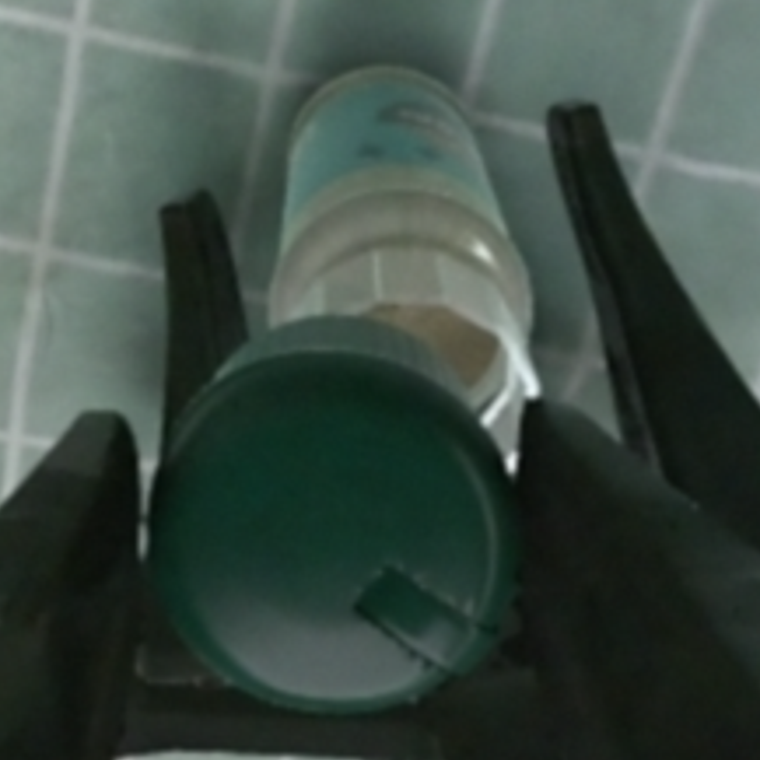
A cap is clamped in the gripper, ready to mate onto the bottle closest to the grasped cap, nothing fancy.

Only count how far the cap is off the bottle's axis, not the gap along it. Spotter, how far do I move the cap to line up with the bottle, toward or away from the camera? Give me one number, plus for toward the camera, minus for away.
+2.1 mm
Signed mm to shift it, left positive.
-8.2 mm
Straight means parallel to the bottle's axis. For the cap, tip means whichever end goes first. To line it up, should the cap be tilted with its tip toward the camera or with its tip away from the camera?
Tilt it 10° with its tip toward the camera.
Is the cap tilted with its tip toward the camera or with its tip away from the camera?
It's tilted 10° with its tip away from the camera.
